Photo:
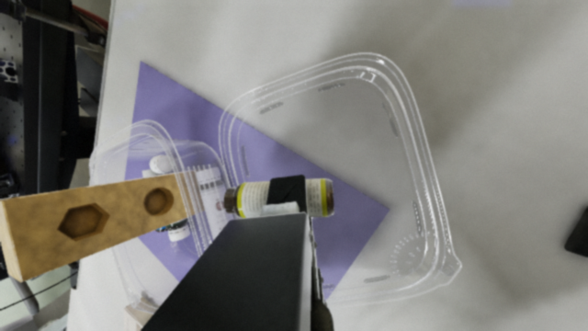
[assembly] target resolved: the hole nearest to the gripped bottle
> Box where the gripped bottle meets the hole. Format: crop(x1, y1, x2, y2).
crop(80, 50, 360, 330)
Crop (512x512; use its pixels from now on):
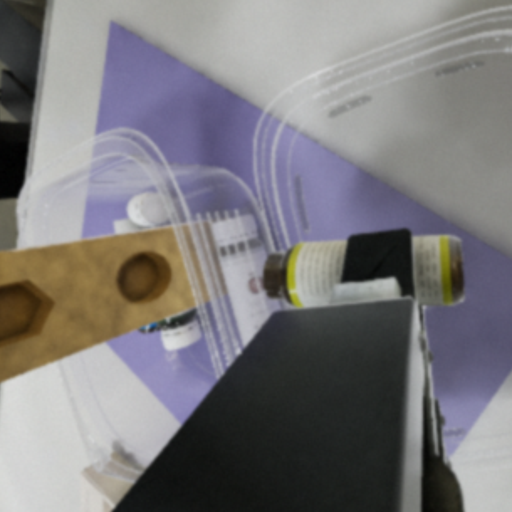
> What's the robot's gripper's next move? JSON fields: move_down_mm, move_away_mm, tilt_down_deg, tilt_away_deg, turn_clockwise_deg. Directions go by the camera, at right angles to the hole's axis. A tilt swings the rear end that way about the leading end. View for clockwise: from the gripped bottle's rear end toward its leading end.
{"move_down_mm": 0.4, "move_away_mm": 0.1, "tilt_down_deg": 2, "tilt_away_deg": -15, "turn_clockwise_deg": 0}
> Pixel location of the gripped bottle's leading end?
(275, 275)
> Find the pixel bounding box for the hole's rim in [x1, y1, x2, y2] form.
[116, 251, 171, 303]
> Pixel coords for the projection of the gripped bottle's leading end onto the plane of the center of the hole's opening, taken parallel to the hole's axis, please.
(145, 276)
